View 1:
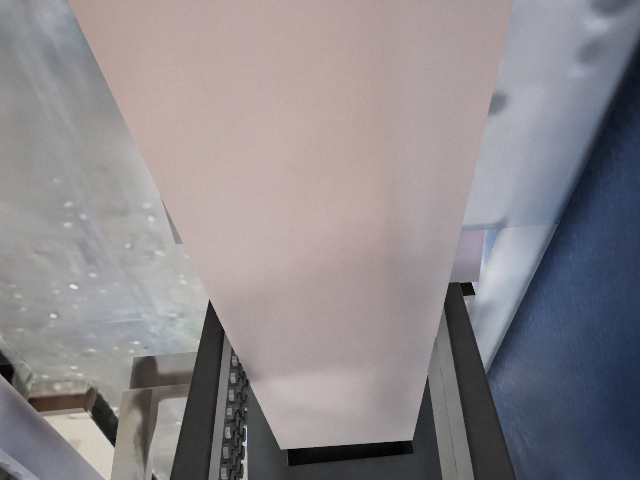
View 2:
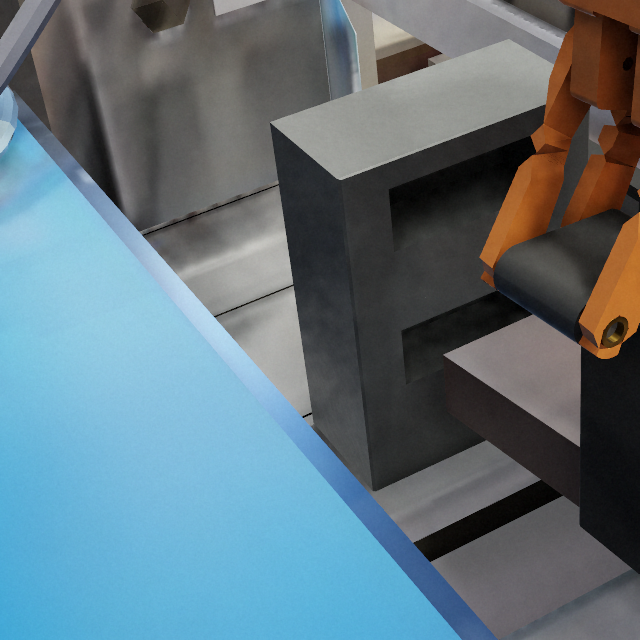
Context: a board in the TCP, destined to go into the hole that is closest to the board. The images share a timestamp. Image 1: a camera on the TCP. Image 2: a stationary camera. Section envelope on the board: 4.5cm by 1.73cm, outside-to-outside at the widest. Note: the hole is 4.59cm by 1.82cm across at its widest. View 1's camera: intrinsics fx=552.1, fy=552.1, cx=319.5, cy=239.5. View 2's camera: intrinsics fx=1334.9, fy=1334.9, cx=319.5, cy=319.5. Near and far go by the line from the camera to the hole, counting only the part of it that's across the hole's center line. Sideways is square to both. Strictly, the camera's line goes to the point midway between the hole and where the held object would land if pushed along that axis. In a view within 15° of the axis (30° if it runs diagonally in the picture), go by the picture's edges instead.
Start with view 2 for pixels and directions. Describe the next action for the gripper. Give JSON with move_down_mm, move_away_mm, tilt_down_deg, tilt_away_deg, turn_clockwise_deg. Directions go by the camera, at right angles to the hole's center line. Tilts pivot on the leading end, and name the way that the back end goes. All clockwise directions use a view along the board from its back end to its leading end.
{"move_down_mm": 1.5, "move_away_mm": -1.0, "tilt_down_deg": 7, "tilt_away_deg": 1, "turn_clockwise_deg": -3}
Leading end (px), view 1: (344, 419)
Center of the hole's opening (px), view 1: (347, 434)
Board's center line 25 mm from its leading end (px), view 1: (341, 394)
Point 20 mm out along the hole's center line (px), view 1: (350, 412)
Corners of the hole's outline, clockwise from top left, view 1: (284, 417), (403, 405), (413, 453), (287, 466)
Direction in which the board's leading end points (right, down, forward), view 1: [0.07, 0.58, 0.81]
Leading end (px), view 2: (513, 351)
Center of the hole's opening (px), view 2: (476, 326)
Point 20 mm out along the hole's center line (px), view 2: (519, 364)
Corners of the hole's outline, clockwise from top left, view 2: (401, 330), (546, 269), (546, 323), (406, 384)
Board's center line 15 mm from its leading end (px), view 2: (551, 375)
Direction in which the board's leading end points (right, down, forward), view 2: [-0.53, -0.39, 0.75]
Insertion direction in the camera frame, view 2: [-0.47, -0.48, 0.74]
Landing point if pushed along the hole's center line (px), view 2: (482, 324)
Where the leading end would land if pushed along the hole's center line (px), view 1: (342, 435)
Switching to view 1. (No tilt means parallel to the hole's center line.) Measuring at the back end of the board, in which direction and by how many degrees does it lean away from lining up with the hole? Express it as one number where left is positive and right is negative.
+4°
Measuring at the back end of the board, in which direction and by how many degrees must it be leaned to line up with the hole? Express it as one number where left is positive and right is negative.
-4°
